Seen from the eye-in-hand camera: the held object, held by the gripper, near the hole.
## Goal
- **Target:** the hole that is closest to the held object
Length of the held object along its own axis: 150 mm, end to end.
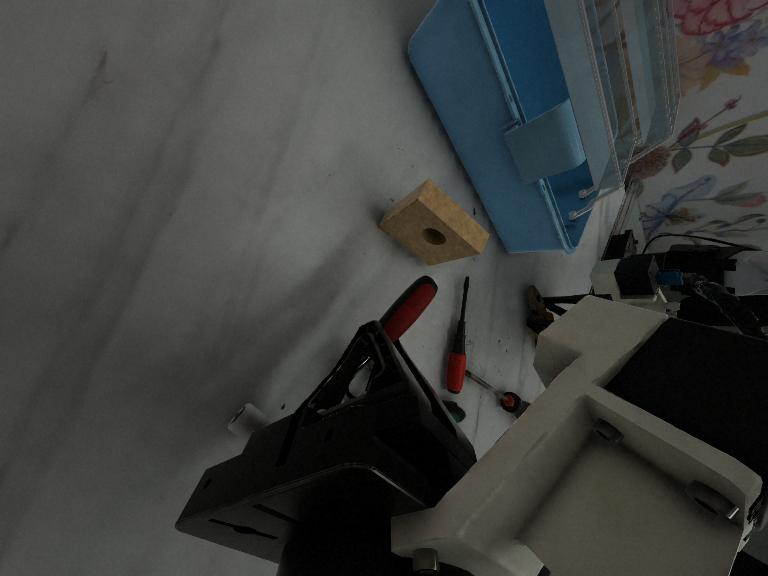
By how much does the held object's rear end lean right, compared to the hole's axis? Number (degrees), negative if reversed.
-17

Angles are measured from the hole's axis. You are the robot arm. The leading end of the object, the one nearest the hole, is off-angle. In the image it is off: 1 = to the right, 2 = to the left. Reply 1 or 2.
1

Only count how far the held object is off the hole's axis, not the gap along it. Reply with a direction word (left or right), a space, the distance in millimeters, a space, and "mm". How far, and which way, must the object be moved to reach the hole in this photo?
left 12.7 mm

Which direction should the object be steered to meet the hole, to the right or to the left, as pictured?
It should be steered to the left.

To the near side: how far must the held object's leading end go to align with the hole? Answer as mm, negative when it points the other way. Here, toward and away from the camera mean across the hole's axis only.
-1.6

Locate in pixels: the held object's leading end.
(431, 280)

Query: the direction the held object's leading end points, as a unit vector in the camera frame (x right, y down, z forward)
[0.68, -0.69, 0.24]

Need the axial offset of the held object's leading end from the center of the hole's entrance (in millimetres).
33.6

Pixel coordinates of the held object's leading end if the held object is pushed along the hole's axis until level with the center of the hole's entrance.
(449, 242)

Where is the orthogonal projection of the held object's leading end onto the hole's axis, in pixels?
(415, 273)
